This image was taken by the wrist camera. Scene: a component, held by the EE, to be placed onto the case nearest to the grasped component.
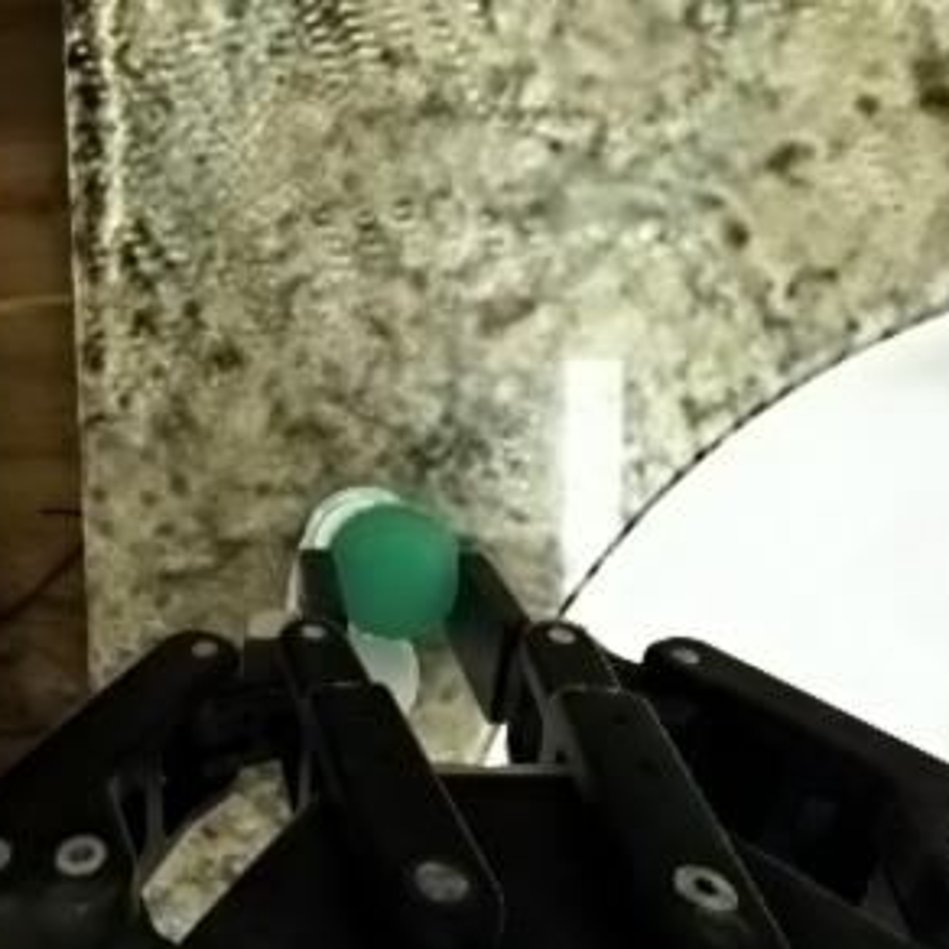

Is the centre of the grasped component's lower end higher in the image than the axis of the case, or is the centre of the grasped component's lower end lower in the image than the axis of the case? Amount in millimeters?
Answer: Lower, 3 mm

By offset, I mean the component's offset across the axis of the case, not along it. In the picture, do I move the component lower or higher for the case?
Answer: Move it higher in the picture.

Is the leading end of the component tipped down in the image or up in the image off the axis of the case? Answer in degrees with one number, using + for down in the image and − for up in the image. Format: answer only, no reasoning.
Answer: -6

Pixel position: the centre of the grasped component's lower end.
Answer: (389, 568)

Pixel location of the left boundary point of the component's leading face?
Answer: (321, 568)

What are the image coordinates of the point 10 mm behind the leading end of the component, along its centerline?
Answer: (394, 580)

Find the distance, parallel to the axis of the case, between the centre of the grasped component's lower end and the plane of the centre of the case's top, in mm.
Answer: Can't tell exactly when looking along the axis: about 0 to 15 mm. A look from the side would settle it.

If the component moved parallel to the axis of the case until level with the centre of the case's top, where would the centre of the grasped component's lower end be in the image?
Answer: (388, 564)

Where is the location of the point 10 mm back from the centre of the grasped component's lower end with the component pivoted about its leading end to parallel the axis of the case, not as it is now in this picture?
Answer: (391, 576)
